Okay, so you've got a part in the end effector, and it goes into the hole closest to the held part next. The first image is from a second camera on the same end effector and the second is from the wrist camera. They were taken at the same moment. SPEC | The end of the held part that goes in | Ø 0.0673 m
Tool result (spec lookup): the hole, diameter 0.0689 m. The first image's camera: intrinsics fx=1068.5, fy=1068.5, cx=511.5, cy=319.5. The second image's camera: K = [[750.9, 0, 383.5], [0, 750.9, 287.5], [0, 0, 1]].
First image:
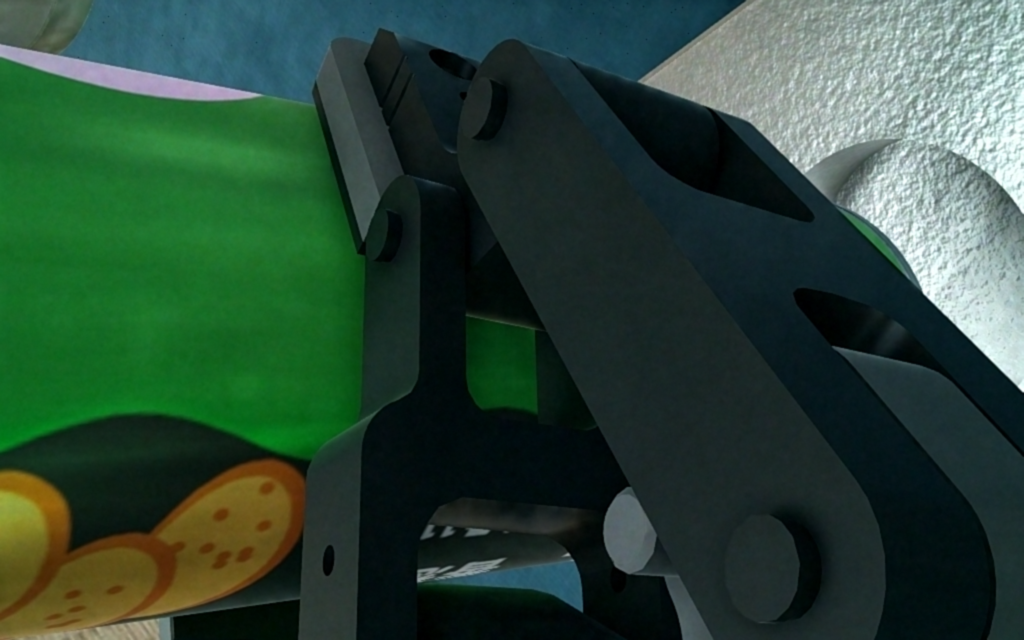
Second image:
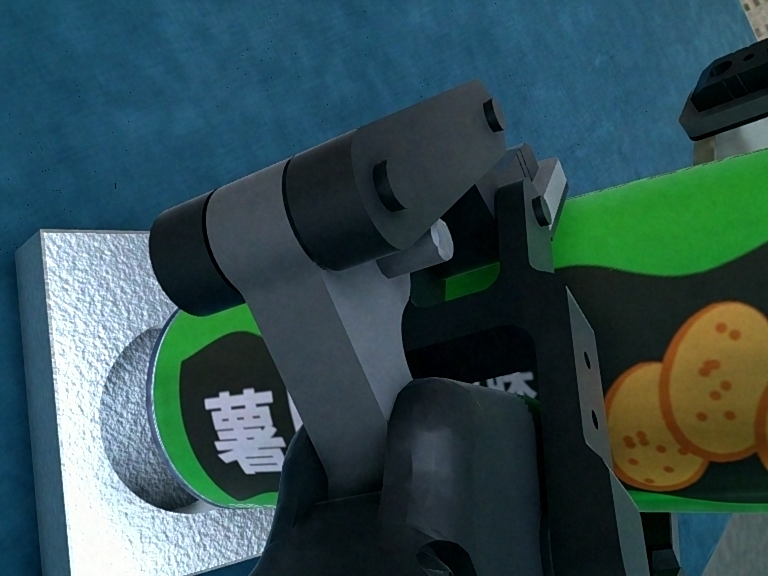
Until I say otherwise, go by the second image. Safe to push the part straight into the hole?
No. Swing the part's back end 13° towards the camera, pivoting on its leading end. Move the part 3.7 mm down in the image and 6.5 mm away from the camera. Then push it straight in.
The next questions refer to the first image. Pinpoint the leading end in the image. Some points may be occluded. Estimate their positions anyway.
[781, 362]
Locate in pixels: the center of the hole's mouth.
[890, 290]
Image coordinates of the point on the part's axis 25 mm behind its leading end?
[700, 360]
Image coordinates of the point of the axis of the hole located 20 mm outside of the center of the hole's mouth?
[845, 305]
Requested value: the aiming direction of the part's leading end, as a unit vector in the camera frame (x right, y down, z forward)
[0.77, 0.04, 0.64]
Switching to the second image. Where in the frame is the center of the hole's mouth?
[197, 412]
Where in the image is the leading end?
[240, 394]
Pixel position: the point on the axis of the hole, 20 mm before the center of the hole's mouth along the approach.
[223, 408]
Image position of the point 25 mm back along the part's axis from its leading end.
[299, 386]
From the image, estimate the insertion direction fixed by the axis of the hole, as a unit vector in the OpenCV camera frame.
[-0.62, 0.19, 0.76]
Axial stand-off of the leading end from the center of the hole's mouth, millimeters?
44.6 mm
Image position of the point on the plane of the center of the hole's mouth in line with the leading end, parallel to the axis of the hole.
[179, 405]
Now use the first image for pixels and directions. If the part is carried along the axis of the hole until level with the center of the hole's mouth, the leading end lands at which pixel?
[888, 322]
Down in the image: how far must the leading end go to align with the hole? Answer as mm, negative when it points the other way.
-6.7
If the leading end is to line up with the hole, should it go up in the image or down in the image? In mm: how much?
6.7 mm up
